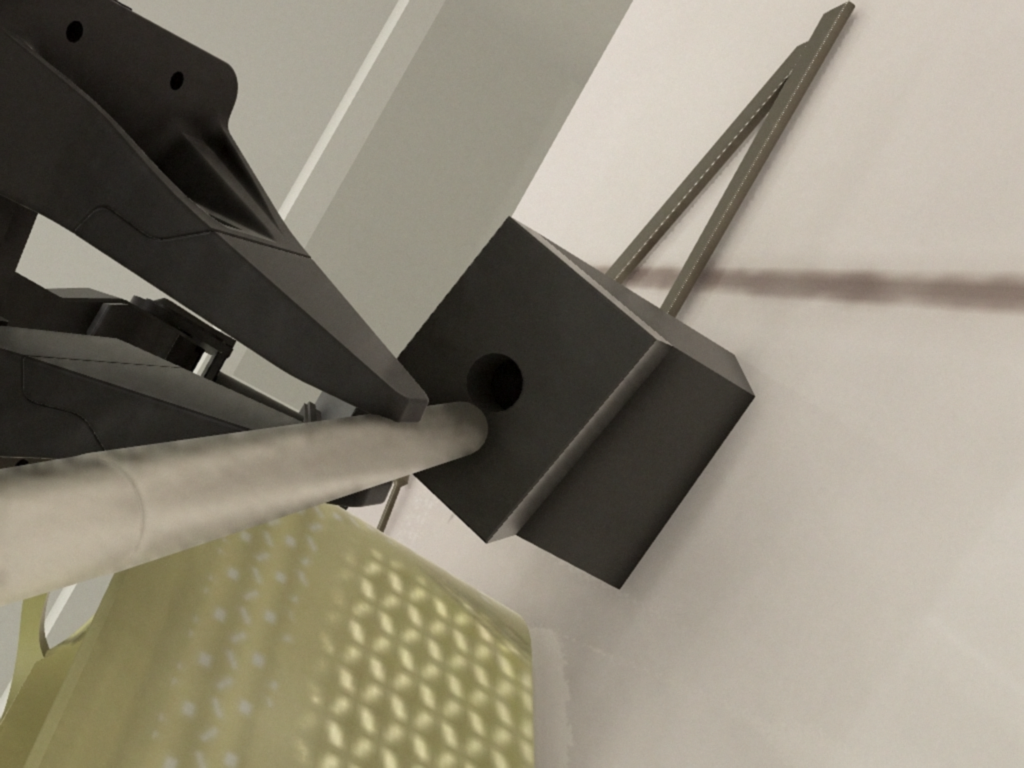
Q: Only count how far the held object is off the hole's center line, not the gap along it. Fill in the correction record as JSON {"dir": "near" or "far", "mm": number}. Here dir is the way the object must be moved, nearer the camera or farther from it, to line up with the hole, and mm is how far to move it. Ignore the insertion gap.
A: {"dir": "near", "mm": 3}

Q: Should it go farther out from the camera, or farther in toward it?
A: Farther in toward the camera, 3 mm.

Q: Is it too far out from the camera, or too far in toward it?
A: Too far out from the camera, 3 mm.

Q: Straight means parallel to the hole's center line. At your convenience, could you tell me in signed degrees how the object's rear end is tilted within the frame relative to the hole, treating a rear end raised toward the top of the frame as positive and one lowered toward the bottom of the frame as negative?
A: -2.9°

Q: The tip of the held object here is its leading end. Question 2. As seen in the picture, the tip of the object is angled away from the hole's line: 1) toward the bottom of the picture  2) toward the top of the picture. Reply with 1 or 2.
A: 2

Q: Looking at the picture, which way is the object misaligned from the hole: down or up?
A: Down

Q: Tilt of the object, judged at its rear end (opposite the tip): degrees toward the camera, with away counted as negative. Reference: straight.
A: 5.7°

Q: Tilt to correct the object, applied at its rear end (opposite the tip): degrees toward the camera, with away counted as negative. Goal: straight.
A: -5.7°

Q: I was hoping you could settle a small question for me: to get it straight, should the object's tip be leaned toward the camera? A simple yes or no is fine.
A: Yes
